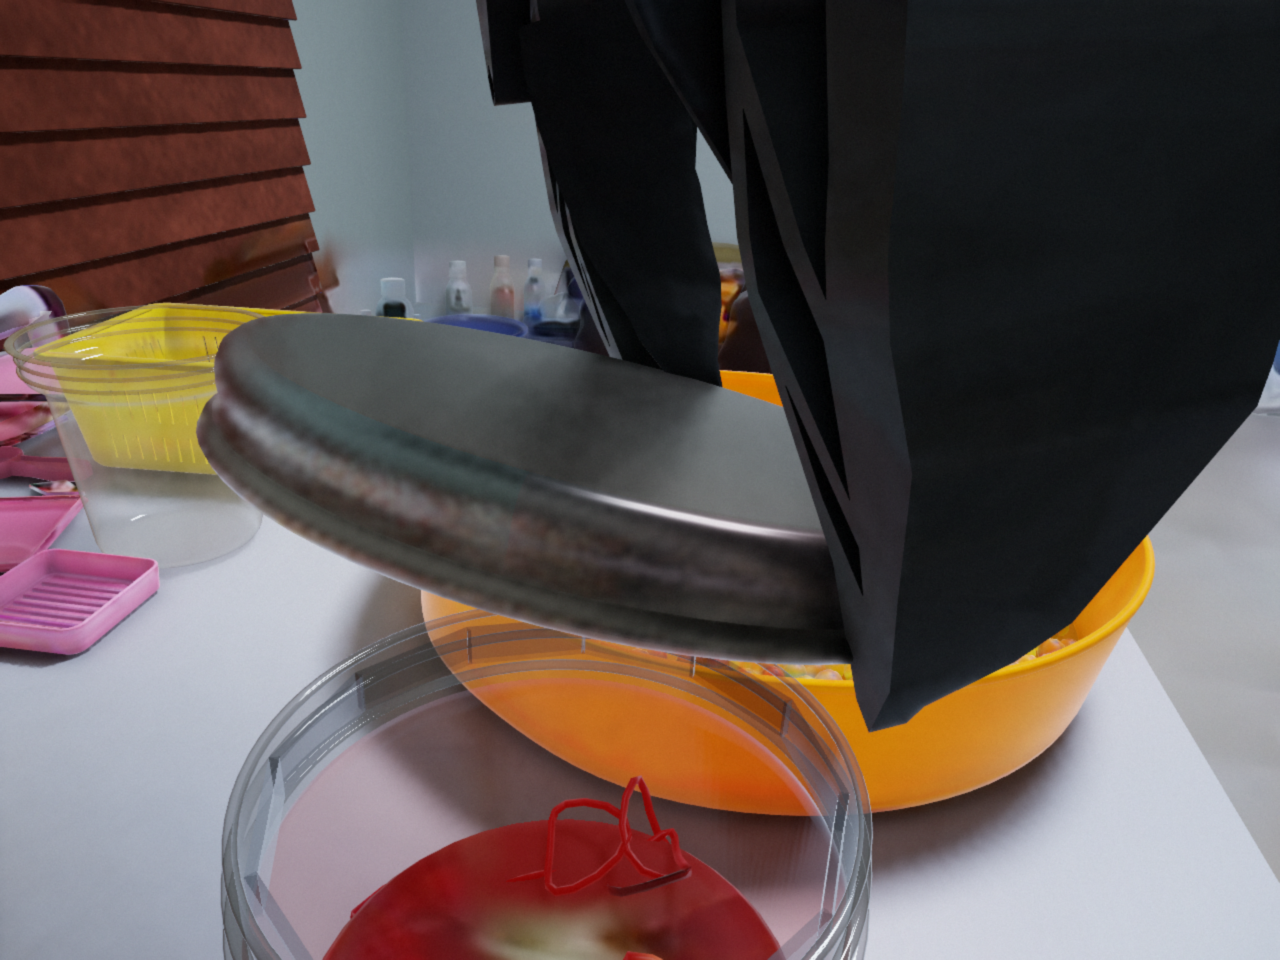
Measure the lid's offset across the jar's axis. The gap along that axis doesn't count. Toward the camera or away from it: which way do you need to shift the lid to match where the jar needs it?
Toward
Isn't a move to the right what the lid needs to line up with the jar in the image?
No
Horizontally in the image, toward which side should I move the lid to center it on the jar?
The left.
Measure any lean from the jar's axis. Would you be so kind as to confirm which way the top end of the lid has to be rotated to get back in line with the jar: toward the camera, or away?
Toward
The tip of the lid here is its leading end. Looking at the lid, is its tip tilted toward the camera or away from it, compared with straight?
toward
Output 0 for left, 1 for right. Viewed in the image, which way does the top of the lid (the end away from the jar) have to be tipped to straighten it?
0
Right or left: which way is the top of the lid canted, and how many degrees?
Right, 11.8 degrees
